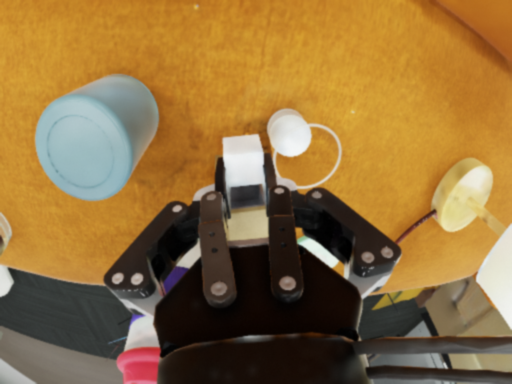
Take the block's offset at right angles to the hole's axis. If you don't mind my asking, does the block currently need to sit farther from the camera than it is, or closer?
farther
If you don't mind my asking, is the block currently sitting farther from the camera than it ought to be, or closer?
closer
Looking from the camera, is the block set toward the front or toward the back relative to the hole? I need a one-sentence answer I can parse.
It is set toward the front.
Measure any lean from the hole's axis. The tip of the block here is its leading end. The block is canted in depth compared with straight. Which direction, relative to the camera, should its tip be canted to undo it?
Toward the camera
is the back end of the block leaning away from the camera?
no
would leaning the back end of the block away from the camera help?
yes
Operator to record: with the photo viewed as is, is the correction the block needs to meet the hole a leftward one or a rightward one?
Leftward
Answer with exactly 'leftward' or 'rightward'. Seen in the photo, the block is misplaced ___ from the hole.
rightward
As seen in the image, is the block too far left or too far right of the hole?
Too far right
